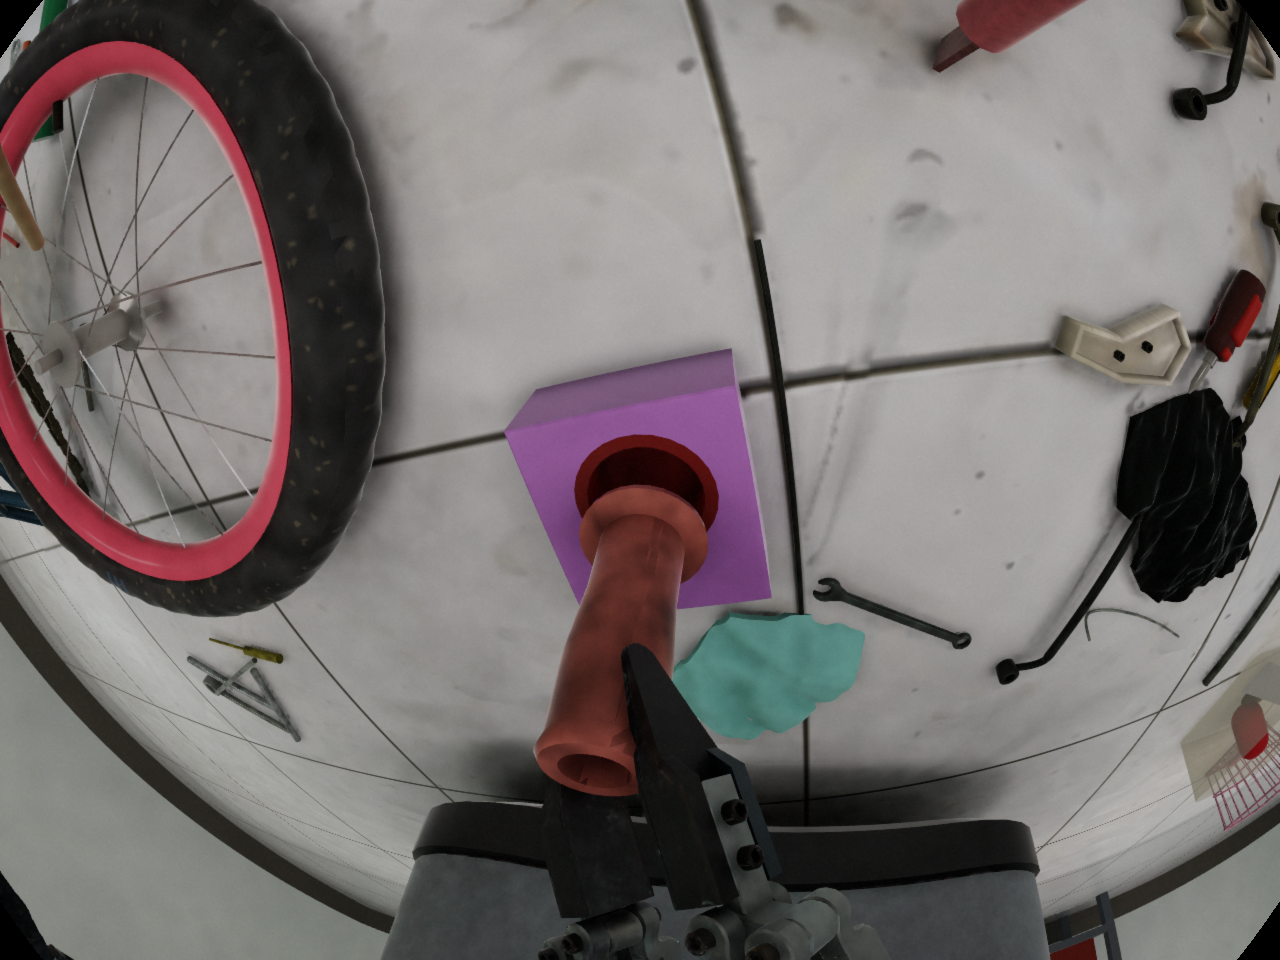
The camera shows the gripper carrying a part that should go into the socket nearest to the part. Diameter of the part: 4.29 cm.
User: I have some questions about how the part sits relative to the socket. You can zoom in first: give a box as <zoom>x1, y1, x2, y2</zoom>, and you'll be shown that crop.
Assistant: <zoom>400, 370, 870, 840</zoom>
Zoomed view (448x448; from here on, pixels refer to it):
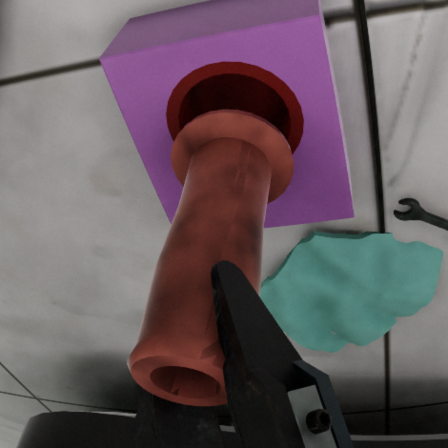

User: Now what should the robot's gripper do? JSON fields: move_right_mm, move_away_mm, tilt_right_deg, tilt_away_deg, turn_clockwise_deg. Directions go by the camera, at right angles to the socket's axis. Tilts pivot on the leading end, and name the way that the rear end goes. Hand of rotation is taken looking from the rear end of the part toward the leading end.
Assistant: {"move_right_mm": -2.2, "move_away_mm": -0.1, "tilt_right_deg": 0, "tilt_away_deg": 0, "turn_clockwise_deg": 0}
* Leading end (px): [232, 159]
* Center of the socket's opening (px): [234, 123]
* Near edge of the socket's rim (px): [243, 74]
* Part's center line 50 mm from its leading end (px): [209, 269]
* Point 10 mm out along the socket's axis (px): [230, 138]
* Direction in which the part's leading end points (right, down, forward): [0.13, -0.52, 0.84]
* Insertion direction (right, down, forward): [0.13, -0.53, 0.84]
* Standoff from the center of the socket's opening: 22 mm
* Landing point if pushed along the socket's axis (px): [239, 124]
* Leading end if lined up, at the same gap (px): [226, 158]
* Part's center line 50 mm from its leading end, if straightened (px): [211, 269]
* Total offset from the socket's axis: 2 mm
